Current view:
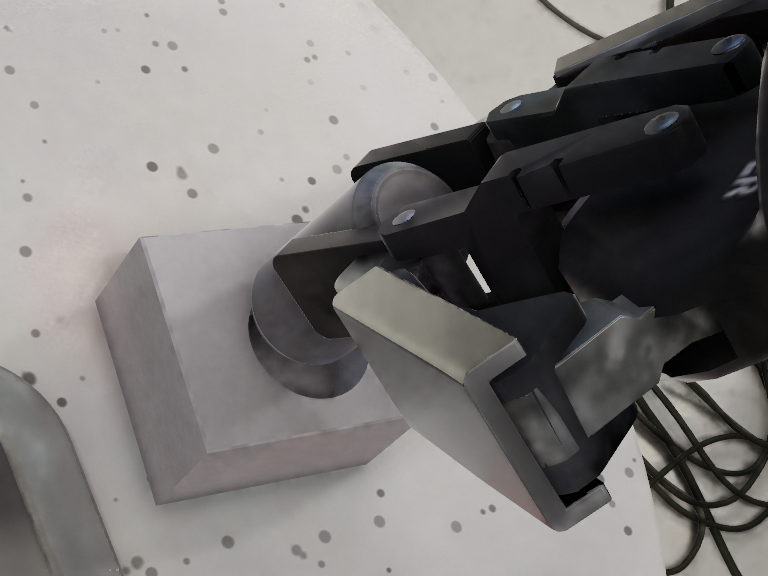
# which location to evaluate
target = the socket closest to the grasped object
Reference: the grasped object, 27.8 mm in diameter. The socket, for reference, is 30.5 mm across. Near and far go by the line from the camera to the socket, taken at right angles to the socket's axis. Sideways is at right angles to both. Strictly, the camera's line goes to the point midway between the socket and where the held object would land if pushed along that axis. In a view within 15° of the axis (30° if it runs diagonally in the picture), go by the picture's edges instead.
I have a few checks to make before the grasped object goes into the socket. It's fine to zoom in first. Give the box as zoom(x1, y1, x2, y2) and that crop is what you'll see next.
zoom(170, 160, 450, 440)
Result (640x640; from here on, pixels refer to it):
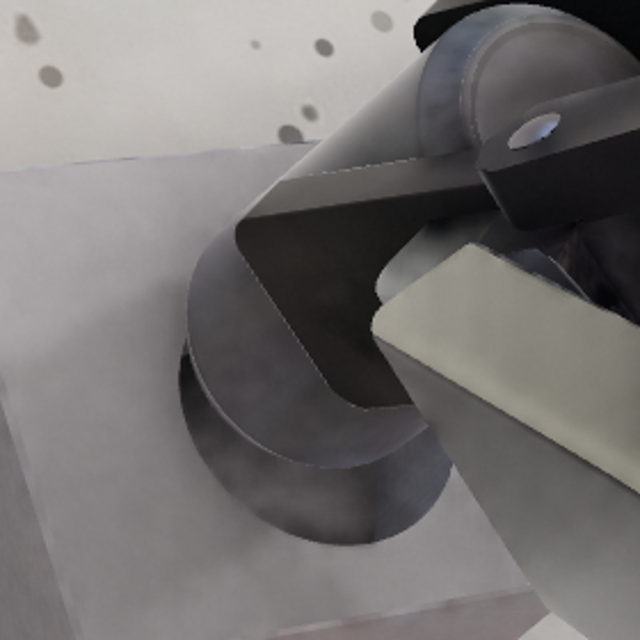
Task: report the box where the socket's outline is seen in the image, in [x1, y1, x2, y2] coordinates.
[179, 272, 454, 545]
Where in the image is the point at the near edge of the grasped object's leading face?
(222, 425)
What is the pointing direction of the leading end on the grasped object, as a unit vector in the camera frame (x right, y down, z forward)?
[-0.49, 0.37, 0.79]
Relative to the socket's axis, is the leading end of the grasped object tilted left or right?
left
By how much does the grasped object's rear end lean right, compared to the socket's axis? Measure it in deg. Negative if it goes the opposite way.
5
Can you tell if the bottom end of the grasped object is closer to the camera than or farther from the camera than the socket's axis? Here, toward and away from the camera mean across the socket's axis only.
farther
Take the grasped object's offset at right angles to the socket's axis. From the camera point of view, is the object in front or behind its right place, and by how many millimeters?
Behind, 0.8 mm
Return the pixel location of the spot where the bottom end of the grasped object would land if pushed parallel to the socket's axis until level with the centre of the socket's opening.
(283, 362)
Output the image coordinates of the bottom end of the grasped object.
(294, 350)
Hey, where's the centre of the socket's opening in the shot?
(319, 406)
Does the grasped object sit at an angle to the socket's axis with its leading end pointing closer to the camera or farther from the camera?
farther
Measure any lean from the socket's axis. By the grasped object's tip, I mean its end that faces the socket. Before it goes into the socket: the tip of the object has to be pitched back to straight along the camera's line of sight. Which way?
Toward the lens
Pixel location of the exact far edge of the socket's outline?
(401, 319)
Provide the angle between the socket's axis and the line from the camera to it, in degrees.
36
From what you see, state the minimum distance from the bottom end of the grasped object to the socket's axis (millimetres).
5.7
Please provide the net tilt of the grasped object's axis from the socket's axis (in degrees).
5
